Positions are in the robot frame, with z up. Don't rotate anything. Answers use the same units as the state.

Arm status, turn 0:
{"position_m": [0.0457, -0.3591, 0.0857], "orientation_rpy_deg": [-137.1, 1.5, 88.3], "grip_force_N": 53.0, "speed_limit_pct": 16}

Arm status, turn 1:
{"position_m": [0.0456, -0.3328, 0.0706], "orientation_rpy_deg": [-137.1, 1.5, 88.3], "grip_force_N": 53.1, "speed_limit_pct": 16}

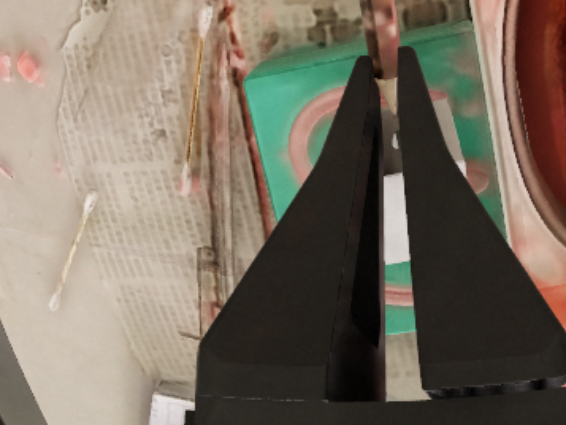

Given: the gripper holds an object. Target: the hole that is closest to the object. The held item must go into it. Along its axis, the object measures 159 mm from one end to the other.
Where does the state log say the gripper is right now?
[0.0456, -0.3328, 0.0706]
